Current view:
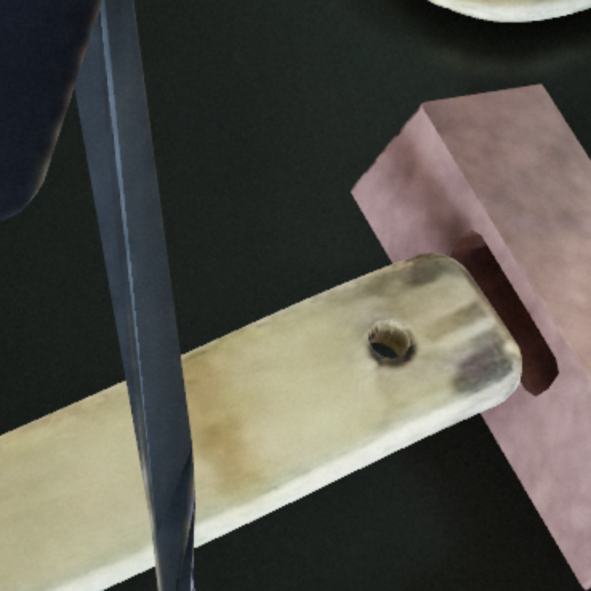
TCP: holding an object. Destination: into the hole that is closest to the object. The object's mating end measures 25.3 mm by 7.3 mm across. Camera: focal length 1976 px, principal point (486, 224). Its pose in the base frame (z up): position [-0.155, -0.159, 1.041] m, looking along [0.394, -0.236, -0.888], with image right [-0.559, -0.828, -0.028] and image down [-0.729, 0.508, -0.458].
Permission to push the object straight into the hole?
No. Tilt the object's back end 8 degrees up in the image and 17 degrees towards the camera, pivoting on its leading end. Roll it 3 degrees clockwise, as seen from its back end. Then guide it straight in.

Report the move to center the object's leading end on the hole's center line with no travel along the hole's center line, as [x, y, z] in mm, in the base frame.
[0.2, 0.2, -0.4]

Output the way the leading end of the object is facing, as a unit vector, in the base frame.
[-0.02, -0.96, -0.28]

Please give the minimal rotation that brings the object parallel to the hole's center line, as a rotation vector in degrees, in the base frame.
[18, -1, 1]

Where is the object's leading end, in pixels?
(491, 315)

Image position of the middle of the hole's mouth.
(503, 312)

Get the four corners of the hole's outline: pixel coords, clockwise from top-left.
(474, 223), (565, 373), (533, 403), (444, 255)

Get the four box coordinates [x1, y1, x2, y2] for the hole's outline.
[444, 223, 565, 403]

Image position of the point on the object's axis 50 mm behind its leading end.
(190, 449)

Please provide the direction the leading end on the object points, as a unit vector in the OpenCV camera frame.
[0.81, -0.34, 0.47]

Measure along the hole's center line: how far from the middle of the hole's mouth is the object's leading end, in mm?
2.9 mm

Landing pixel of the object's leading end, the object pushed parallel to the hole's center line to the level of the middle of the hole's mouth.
(505, 311)

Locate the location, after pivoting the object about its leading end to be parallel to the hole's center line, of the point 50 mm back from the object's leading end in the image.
(222, 387)
